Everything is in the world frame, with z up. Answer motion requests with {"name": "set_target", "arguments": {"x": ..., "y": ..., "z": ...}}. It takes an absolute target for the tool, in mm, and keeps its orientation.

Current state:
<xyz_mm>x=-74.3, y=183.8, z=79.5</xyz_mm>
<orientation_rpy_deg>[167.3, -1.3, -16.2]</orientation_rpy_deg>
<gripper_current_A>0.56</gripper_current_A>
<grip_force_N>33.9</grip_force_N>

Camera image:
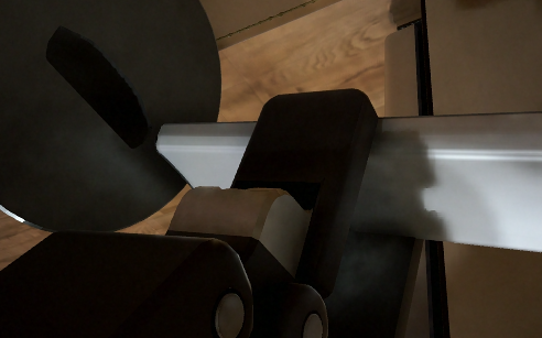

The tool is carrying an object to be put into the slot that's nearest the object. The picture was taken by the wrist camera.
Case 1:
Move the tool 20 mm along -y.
{"name": "set_target", "arguments": {"x": -74.3, "y": 163.8, "z": 79.5}}
